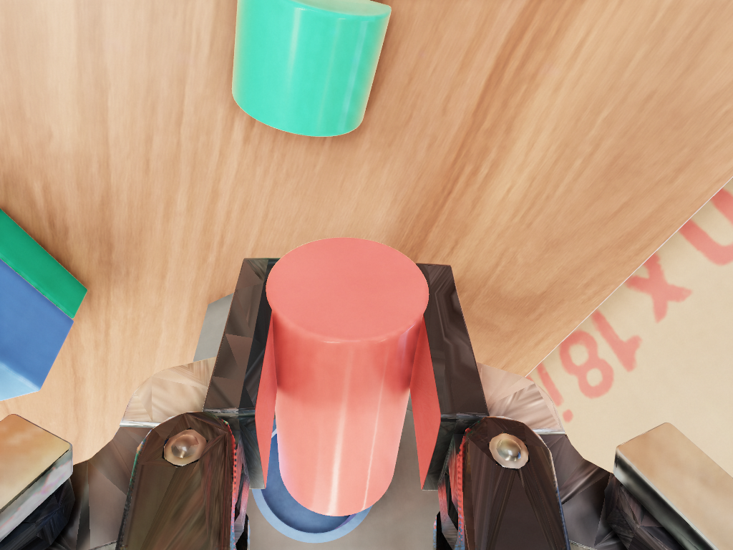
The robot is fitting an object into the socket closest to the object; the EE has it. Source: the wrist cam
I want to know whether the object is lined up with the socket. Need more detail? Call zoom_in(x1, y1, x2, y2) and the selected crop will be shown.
zoom_in(210, 140, 620, 550)
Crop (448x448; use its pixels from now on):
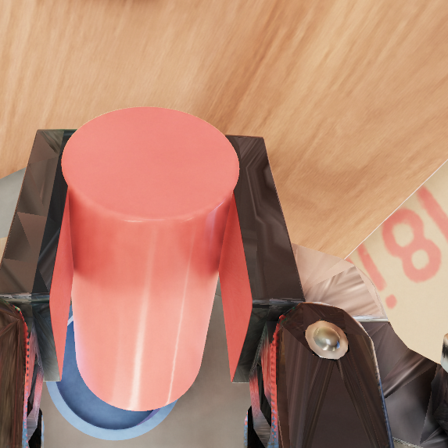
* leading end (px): [139, 349]
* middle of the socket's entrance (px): [117, 359]
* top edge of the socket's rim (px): [120, 296]
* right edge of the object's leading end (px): [201, 346]
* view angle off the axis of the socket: 14°
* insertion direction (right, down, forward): [-0.26, 0.50, 0.82]
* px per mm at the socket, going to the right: 4.0

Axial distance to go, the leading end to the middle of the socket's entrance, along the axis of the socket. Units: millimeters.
Hard to tell from nearly end-on: about 0 to 11 mm. A look from the side would help.
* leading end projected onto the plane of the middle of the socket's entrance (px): [133, 355]
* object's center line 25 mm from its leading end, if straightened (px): [165, 325]

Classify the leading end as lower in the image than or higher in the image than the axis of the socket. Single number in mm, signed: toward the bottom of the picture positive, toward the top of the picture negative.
-1.2

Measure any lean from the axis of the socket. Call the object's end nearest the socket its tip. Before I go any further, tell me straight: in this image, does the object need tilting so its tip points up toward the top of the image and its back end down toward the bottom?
Yes

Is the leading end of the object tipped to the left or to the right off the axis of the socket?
right

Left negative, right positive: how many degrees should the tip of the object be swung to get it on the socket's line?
-10°
